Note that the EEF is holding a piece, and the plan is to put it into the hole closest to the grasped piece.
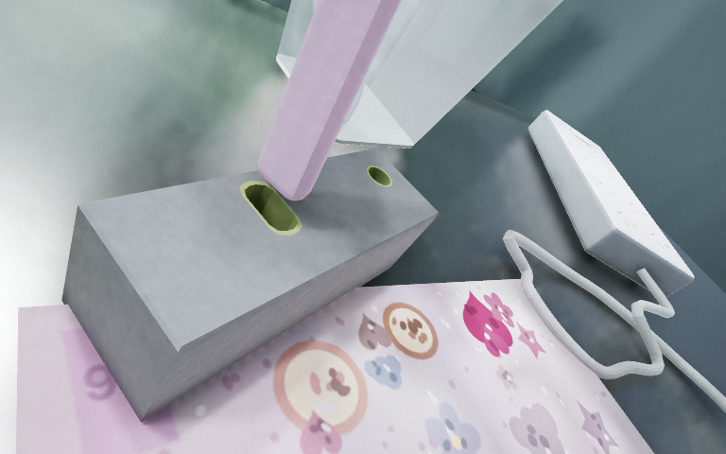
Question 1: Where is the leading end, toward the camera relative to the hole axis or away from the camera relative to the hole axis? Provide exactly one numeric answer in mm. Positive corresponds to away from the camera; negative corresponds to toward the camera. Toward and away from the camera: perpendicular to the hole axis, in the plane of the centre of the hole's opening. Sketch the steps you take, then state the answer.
Leading end at (280, 186), hole at (271, 207)
Gap along the axis ≈ 4.9 mm
Pushed straight in, it lands at (273, 200)
Its miss has a component of 6.8 px away from the camera
Scale that way ≈ 2.51 px/mm
Offset = 6.8 / 2.51 = 2.7 mm
=> 2.7

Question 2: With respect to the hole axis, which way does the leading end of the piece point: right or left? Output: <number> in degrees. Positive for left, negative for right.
-6

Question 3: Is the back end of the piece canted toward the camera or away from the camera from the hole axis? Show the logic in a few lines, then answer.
If it were straight, the piece would be seen about 54° from end-on
It's seen about 59° from end-on
Its back end leans 59 - 54 = 5° away from the camera, so its leading end points toward the camera
=> away
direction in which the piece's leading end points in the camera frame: [-0.43, 0.74, 0.51]
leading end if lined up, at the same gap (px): (278, 193)
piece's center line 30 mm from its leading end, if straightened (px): (337, 84)
